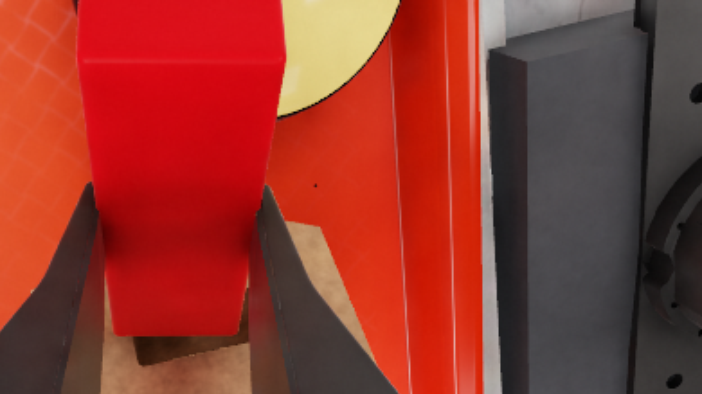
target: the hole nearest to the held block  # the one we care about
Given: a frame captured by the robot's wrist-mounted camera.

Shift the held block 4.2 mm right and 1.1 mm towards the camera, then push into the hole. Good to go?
No. Swing the held block's back end 4° left and 9° away from the camera, pivoting on its leading end. Twist it 12° counterclockwise, as seen from its back end. Then make that move, and push it straight in.

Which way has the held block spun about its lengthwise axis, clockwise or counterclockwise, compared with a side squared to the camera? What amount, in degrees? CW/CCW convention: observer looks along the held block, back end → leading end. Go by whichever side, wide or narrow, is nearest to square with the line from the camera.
2° counterclockwise

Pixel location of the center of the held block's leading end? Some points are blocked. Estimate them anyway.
(175, 310)

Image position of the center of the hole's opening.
(195, 325)

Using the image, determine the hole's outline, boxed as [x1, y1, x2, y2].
[126, 286, 266, 367]

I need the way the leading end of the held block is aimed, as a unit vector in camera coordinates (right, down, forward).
[-0.02, 0.43, 0.90]

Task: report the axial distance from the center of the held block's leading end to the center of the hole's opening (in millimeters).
5.6

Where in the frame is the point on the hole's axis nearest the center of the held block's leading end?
(194, 312)

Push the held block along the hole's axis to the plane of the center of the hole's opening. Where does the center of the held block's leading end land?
(177, 324)

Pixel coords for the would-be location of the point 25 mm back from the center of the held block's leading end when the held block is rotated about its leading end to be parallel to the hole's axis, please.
(164, 241)
